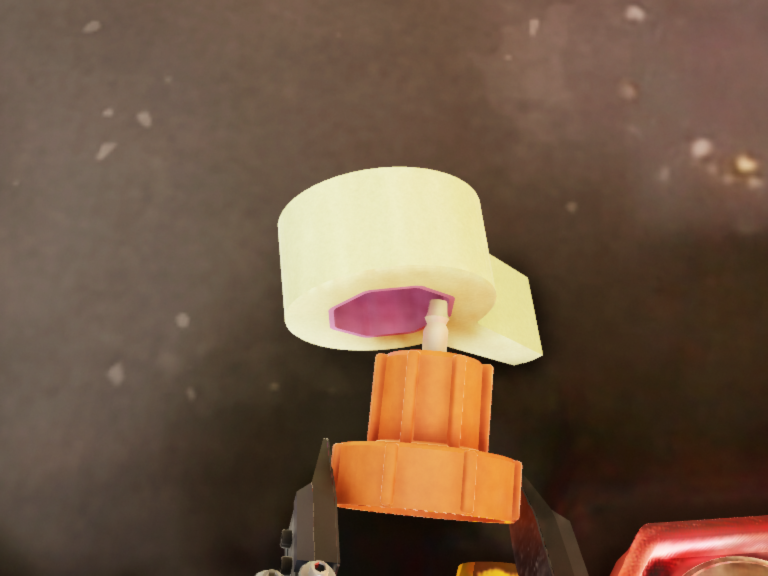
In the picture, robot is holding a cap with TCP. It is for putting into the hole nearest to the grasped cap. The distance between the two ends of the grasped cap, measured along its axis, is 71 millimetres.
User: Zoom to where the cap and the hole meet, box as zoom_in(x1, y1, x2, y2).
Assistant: zoom_in(250, 90, 680, 520)
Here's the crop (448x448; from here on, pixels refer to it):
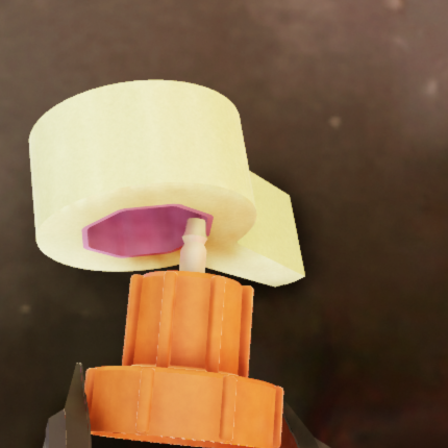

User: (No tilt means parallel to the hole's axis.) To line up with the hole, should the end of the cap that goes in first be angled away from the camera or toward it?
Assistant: away

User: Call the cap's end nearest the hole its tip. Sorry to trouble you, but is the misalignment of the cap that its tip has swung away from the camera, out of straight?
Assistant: No

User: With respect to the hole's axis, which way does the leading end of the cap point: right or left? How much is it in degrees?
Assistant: right, 13°

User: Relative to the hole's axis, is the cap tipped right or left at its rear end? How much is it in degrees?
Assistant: left, 13°

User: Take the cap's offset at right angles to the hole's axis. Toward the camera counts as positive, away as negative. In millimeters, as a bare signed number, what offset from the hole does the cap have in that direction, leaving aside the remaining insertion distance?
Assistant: 12.1

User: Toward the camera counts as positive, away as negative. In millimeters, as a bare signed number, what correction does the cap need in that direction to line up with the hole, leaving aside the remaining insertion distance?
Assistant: -12.1

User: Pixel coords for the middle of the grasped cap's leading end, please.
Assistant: [196, 220]

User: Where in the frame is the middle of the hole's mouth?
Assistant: [147, 232]

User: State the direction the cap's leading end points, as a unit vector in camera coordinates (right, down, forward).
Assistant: [0.10, -0.96, 0.27]

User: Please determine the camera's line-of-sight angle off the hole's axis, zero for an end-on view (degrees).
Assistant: 68°

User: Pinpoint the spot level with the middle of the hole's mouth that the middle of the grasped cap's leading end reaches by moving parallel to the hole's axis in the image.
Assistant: [194, 212]

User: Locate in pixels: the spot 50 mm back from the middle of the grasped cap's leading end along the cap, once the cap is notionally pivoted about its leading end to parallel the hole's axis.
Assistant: [218, 369]

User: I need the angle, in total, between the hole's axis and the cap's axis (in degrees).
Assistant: 15°
